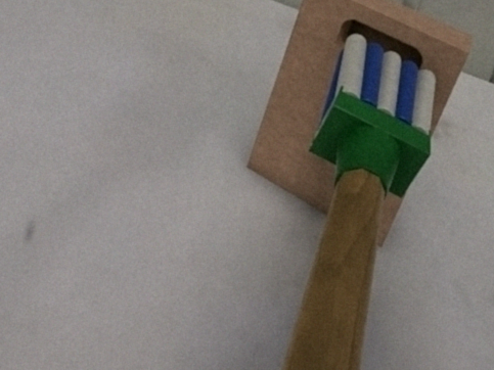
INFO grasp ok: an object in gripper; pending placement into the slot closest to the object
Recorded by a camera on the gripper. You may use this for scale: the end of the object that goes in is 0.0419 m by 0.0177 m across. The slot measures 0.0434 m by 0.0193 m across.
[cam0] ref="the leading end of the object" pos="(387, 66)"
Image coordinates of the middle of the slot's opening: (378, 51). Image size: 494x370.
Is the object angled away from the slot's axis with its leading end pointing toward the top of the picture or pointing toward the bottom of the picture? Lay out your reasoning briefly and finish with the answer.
Leading end at (387, 66)
50 mm back along its center line: (369, 145)
If it were straight, that would be at (344, 120)
The difference has a component of 23.5 px toward the bottom of the picture
At about 3.09 px/mm, that's 23.5 / 3.09 = 7.6 mm
Its rear end leans asin(7.6 / 50) = 9° that way, so its leading end points toward the top of the picture
Answer: up

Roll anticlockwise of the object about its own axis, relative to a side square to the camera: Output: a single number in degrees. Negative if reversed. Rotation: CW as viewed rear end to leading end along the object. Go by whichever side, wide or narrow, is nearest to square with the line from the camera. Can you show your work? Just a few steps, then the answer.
Across its leading end, its midline runs from (343, 44) to (430, 88)
Square to the camera, that would run from (340, 55) to (435, 77)
So it's rolled about 16° clockwise
Answer: -16

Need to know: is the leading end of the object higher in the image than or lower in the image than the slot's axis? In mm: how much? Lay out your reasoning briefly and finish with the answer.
Leading end at (387, 66), slot at (378, 51)
Gap along the axis ≈ 19.5 mm
Pushed straight in, it lands at (397, 53)
Its miss has a component of 0.6 px toward the bottom of the picture
Scale that way ≈ 2.01 px/mm
Offset = 0.6 / 2.01 = 0.3 mm
Answer: lower, 0.3 mm

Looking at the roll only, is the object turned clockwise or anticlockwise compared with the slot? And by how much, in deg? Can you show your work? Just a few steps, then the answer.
Across its leading end, its midline runs from (343, 44) to (430, 88)
Matched to the slot, that would run from (341, 49) to (432, 83)
So it's rolled about 7° clockwise
Answer: clockwise, 7°

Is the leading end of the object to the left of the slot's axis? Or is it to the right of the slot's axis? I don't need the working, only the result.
right

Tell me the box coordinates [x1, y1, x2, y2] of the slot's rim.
[336, 19, 422, 82]

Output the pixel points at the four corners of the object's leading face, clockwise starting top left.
(351, 29), (439, 74), (421, 102), (336, 58)
